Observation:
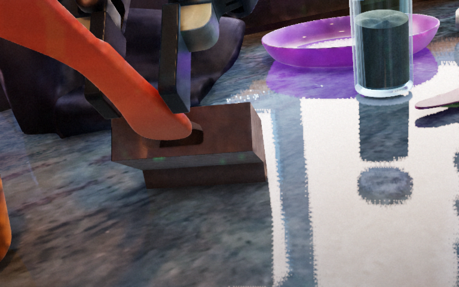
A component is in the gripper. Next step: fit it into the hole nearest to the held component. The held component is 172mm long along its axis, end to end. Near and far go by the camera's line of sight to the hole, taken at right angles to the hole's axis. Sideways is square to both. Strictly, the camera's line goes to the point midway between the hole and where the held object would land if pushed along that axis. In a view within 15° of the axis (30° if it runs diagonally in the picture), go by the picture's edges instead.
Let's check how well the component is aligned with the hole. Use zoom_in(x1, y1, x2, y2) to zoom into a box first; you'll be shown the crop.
zoom_in(70, 20, 260, 210)
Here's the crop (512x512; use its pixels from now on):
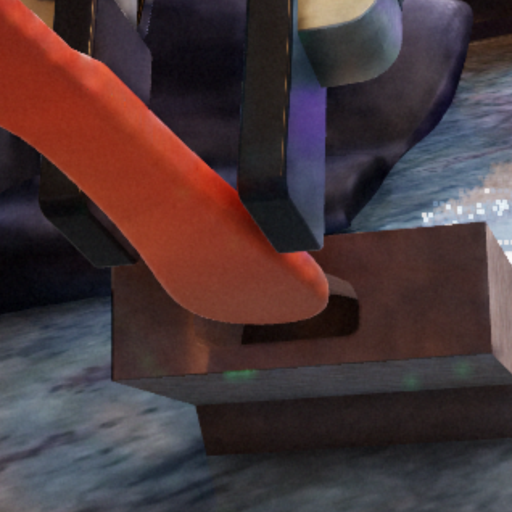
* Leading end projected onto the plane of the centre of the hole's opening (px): (279, 303)
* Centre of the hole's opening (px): (275, 303)
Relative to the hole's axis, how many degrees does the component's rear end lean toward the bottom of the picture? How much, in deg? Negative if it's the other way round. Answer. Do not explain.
-4
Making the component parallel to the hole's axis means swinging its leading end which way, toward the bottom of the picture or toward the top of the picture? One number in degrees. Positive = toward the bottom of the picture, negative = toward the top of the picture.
-4
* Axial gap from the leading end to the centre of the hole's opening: 1.0 mm
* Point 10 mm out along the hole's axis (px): (256, 292)
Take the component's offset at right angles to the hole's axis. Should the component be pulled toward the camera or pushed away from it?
pushed
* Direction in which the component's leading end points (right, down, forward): [0.18, 0.24, 0.95]
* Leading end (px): (278, 302)
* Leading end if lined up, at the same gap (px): (273, 302)
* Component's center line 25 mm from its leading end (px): (230, 259)
